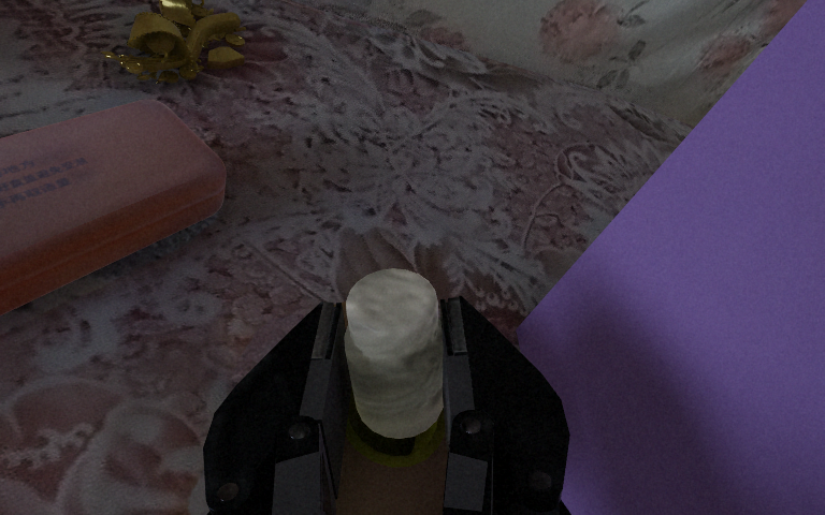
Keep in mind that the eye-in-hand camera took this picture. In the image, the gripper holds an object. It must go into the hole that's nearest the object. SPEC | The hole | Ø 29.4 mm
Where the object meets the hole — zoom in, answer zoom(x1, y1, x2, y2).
zoom(250, 210, 550, 510)
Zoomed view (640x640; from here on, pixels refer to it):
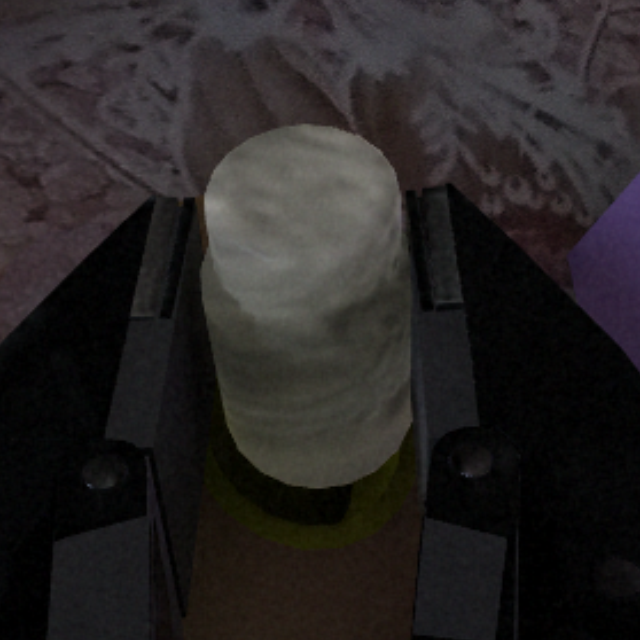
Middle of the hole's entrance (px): (305, 417)
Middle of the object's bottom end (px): (320, 405)
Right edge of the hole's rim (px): (401, 433)
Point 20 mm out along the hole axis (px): (359, 358)
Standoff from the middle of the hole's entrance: 5 mm
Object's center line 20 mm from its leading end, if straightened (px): (378, 343)
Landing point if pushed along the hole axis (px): (307, 419)
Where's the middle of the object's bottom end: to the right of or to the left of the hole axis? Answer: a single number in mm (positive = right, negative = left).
0
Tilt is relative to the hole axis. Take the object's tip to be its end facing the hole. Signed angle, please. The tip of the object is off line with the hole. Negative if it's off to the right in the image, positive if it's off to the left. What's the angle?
-24°
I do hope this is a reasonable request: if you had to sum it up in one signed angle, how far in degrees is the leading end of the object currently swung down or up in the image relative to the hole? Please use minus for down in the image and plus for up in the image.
-8°
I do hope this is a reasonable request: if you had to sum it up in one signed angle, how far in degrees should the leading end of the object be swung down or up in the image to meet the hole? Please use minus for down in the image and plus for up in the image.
+8°
